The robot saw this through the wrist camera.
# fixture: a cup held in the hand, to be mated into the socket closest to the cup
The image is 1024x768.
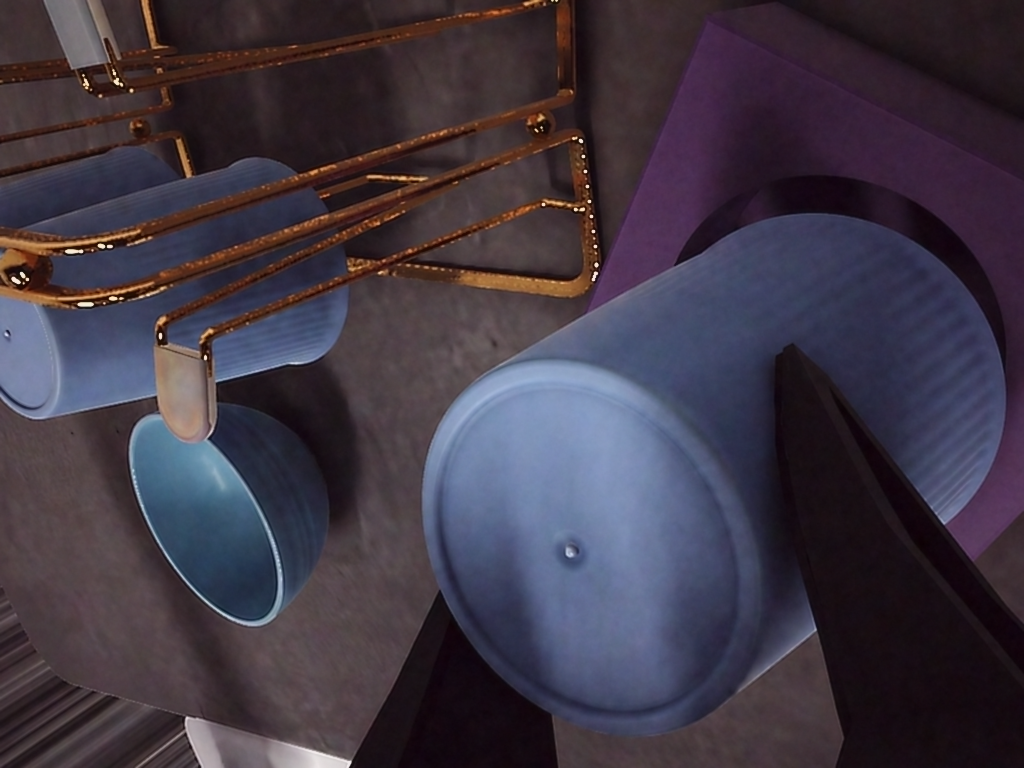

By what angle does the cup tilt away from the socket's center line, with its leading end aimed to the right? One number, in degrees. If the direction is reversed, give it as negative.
0
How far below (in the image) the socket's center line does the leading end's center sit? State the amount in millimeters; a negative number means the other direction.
4.4
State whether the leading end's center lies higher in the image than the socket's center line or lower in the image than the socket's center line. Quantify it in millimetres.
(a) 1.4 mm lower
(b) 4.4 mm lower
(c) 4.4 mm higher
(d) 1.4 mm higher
b
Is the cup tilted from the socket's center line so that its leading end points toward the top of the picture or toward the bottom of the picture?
down
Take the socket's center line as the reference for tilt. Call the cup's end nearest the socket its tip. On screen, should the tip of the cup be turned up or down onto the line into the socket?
up
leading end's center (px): (806, 390)
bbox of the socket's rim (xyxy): [664, 175, 1005, 494]
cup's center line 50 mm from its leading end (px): (726, 446)
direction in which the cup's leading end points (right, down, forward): [0.58, -0.21, 0.79]
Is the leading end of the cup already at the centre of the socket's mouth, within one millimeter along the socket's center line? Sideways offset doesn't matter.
no
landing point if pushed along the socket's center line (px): (830, 365)
